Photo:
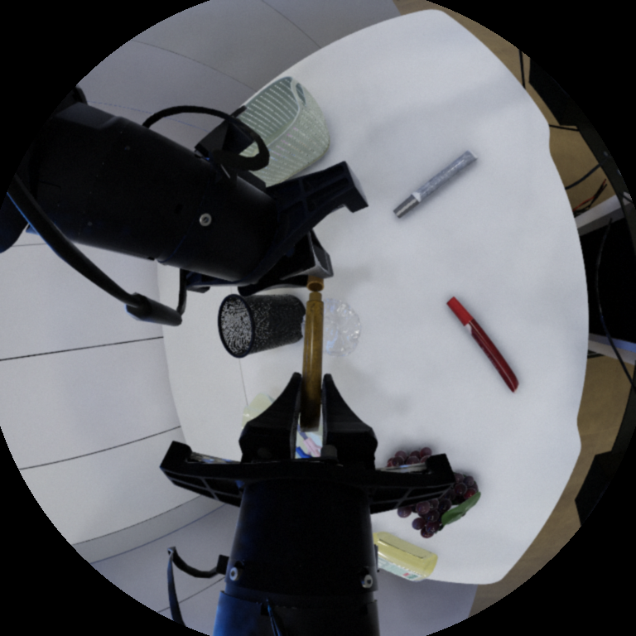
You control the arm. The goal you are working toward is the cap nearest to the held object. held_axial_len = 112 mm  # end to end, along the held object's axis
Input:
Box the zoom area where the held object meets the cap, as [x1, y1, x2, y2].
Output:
[260, 250, 360, 350]
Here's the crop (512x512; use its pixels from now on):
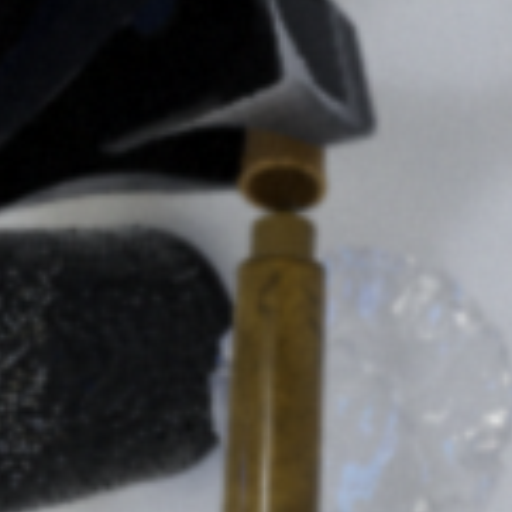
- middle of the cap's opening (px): [283, 188]
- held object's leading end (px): [285, 199]
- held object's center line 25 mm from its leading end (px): [278, 342]
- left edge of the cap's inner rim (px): [246, 187]
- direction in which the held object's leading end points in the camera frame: [0.04, -0.92, 0.38]
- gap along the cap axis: 2.5 mm
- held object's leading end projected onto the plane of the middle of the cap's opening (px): [286, 187]
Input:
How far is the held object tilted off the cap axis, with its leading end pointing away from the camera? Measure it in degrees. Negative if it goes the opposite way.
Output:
-7
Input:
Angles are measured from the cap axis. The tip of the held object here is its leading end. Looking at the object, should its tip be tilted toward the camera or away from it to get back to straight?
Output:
away
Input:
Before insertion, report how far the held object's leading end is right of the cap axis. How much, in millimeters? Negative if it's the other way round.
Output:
+0.5
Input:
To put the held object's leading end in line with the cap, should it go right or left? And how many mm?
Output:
0.5 mm left
